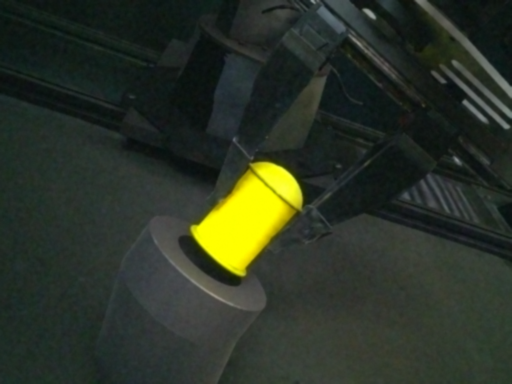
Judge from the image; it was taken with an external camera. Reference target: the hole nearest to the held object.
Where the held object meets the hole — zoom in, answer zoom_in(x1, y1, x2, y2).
zoom_in(150, 140, 360, 350)
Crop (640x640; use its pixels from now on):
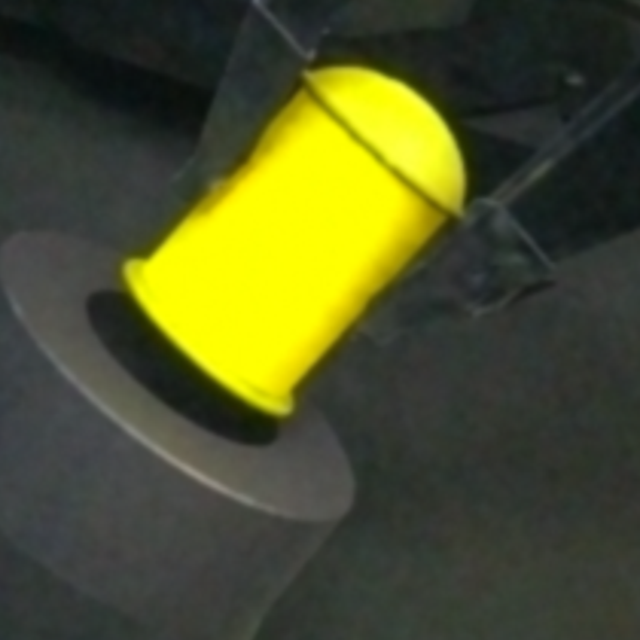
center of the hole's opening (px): (183, 366)
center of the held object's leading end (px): (205, 340)
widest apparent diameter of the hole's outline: 235 px
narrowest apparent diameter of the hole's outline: 78 px

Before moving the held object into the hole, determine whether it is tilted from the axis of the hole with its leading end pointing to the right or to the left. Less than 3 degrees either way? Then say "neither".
left

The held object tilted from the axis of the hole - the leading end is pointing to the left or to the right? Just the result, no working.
left
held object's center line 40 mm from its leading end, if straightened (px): (360, 137)
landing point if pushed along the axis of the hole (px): (184, 367)
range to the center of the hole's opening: 27.2 cm
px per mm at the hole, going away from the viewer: 2.1
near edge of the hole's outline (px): (158, 399)
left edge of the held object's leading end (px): (122, 266)
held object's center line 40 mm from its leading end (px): (378, 148)

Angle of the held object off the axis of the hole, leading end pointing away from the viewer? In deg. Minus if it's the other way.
-6
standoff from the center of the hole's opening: 5 mm
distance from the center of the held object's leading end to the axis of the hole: 0 mm
